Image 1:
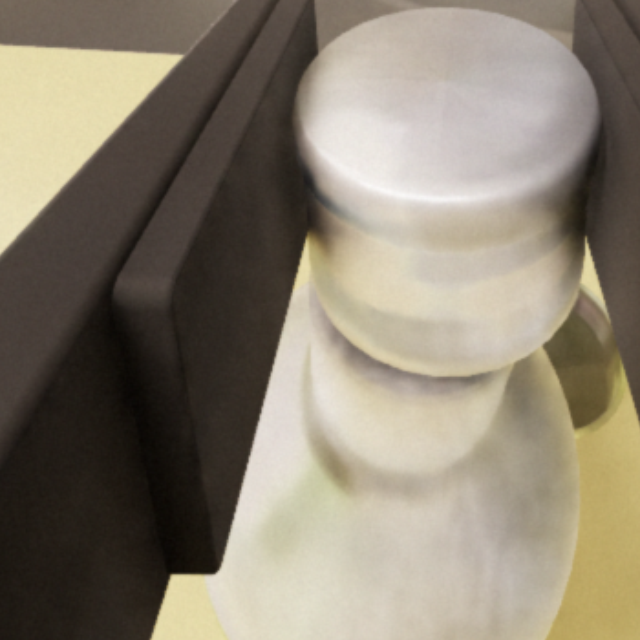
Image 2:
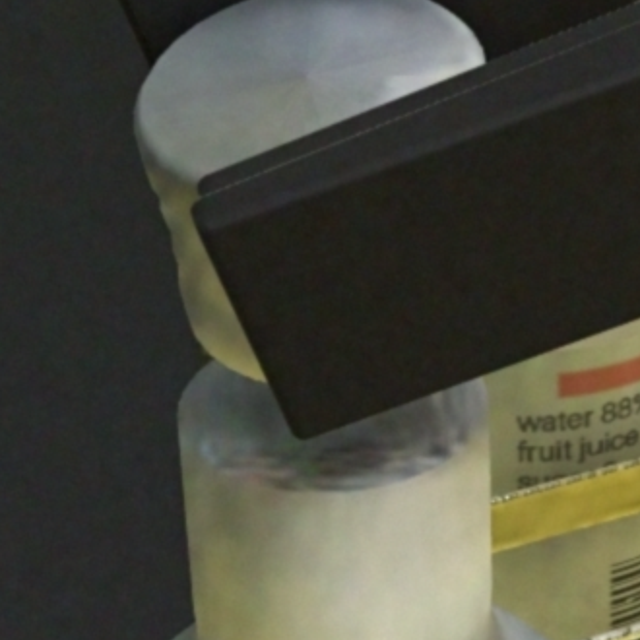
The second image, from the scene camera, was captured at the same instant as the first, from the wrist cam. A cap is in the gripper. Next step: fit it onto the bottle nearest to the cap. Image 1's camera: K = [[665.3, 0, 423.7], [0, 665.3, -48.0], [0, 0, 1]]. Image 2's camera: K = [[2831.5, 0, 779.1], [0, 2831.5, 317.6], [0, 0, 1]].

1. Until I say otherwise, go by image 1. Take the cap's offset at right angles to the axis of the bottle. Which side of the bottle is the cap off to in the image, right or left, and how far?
Right, 2 mm

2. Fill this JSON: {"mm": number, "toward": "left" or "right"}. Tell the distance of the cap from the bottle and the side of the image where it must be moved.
{"mm": 2, "toward": "left"}

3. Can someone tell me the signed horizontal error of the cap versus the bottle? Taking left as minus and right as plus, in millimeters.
+2 mm

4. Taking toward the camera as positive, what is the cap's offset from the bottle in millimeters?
2 mm

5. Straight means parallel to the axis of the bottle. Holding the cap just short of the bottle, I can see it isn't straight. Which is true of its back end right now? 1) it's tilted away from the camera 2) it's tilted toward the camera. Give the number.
1

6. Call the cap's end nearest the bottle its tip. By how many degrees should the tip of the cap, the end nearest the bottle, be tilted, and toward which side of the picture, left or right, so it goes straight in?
7° to the left

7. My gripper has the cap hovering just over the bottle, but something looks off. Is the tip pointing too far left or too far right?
Too far right.
